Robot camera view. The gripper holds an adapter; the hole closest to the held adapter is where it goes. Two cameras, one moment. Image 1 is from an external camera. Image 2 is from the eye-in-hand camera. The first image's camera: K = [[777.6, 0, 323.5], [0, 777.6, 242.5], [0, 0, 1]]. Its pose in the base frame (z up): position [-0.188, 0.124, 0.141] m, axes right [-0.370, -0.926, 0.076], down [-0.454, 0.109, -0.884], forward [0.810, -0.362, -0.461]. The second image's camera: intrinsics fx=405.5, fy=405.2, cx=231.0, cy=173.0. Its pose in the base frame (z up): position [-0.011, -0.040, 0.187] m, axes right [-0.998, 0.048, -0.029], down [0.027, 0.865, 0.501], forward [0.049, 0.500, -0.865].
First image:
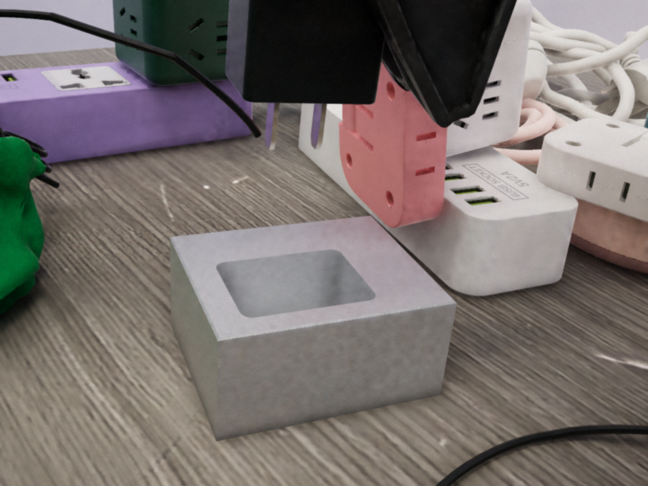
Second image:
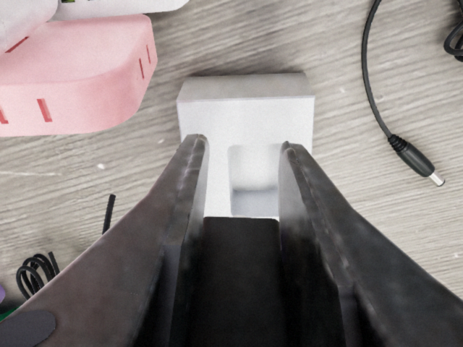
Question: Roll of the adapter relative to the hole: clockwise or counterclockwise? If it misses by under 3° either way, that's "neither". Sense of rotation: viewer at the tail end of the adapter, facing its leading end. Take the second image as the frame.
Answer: clockwise
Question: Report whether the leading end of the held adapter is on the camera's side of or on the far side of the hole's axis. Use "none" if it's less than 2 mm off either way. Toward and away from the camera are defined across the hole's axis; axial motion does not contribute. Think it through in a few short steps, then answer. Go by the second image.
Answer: The second image: leading end at [239, 230], hole at [262, 182]
The first image: leading end at [292, 147], hole at [294, 280]
Let g be the gap along the axis, d the offset away from the second image's camera, and s the offset to the right in the second image
s ≈ -9.7 mm
In the second image it looks 17.3 mm out along the axis: 0.52 g + 0.85 d + 0.04 s = 17.3
In the first image it looks 35.2 mm out along the axis: 0.86 g - 0.19 d - 0.47 s = 35.2
Solving: g = 35.4 mm, d = -0.9 mm
Final answer: none
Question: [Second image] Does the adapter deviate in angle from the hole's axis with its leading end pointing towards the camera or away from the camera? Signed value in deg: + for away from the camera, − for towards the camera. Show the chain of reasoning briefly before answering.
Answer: Leading end at [239, 230]
30 mm back along its center line: [238, 288]
If it were straight, that would be at [238, 291]
The difference has a component of 3.0 px towards the camera
At about 2.36 px/mm, that's 3.0 / 2.36 = 1.3 mm
Its tail end leans asin(1.3 / 30) = 2° that way, so its leading end points away from the camera
Final answer: 2
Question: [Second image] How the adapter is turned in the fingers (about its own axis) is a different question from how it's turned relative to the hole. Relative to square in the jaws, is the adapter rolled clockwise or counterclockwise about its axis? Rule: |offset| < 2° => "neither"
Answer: neither
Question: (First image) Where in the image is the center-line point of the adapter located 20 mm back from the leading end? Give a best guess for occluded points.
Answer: [300, 73]
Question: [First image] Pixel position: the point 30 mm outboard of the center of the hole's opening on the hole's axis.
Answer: [301, 180]
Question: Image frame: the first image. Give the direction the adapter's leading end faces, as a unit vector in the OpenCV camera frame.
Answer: [-0.11, 0.89, 0.44]
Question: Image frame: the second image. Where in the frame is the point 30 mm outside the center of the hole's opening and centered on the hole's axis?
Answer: [265, 223]
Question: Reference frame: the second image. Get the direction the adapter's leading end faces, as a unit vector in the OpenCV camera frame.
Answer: [0.03, -0.46, 0.89]
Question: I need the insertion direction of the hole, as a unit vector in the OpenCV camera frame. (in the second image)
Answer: [0.03, -0.50, 0.86]
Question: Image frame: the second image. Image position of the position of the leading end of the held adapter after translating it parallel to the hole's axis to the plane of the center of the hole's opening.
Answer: [240, 181]
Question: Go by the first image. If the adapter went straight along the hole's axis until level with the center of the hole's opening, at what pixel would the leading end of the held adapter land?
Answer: [285, 263]
